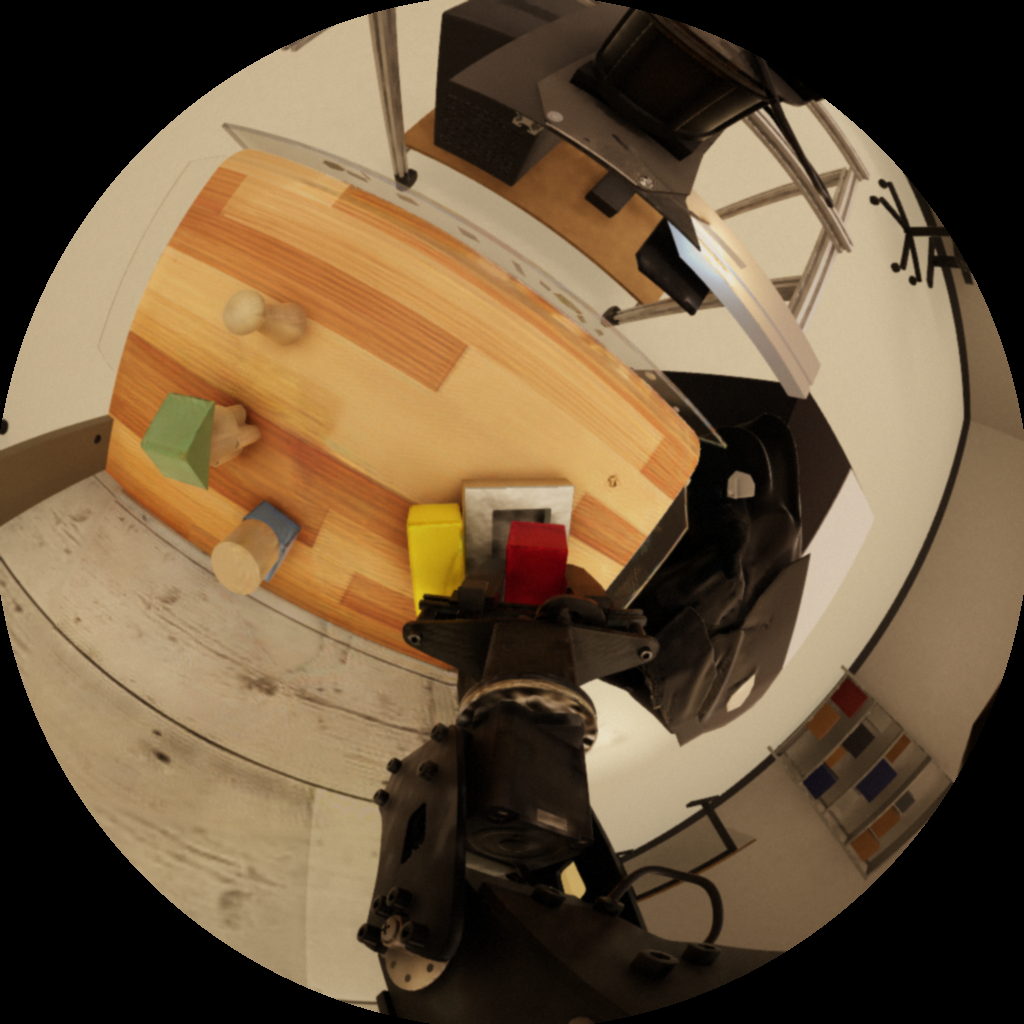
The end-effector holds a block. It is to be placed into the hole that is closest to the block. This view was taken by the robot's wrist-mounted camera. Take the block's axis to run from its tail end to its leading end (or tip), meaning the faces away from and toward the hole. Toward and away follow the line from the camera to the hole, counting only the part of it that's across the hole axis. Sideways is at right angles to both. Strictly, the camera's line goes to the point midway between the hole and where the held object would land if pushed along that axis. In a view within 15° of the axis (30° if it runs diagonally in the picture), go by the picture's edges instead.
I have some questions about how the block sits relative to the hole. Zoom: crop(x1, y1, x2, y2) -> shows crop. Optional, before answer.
crop(440, 440, 640, 640)
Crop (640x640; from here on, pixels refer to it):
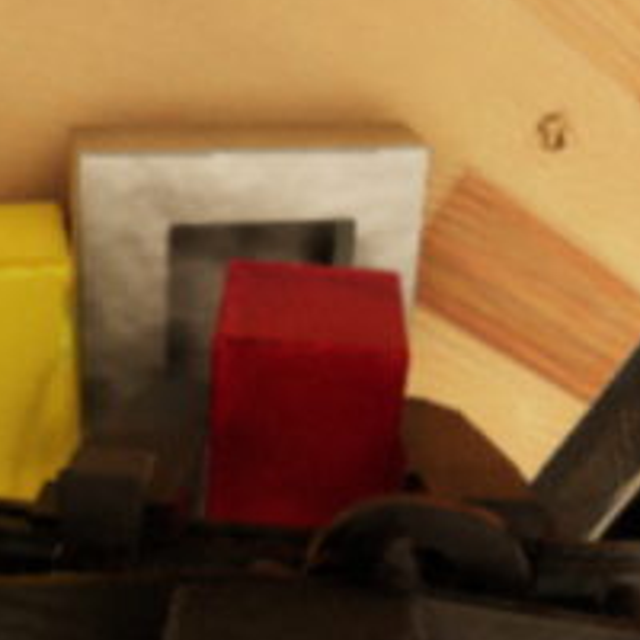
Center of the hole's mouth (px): (254, 387)
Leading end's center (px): (300, 418)
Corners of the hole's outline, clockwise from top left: (168, 224), (357, 218), (328, 522), (162, 537)
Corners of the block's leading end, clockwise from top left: (228, 256), (400, 269), (362, 557), (212, 545)
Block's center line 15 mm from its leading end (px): (298, 464)
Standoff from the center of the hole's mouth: 0.0095 m
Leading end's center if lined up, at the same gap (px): (266, 413)
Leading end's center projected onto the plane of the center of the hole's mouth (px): (287, 392)

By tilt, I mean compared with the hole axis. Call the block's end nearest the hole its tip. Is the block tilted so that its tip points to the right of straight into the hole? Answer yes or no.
yes

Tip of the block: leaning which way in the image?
Right

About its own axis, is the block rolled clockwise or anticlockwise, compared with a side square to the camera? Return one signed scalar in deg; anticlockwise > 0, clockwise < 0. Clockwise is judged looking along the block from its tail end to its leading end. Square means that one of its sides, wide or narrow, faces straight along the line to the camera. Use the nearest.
-2

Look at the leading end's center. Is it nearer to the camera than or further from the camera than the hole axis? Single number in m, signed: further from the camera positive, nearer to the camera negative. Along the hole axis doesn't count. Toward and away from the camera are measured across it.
0.0041

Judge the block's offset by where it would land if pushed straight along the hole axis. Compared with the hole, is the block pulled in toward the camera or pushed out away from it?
Pushed out

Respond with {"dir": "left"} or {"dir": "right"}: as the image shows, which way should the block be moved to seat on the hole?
{"dir": "left"}

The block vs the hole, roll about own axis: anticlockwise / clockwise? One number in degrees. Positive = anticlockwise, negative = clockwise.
0
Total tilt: 16°
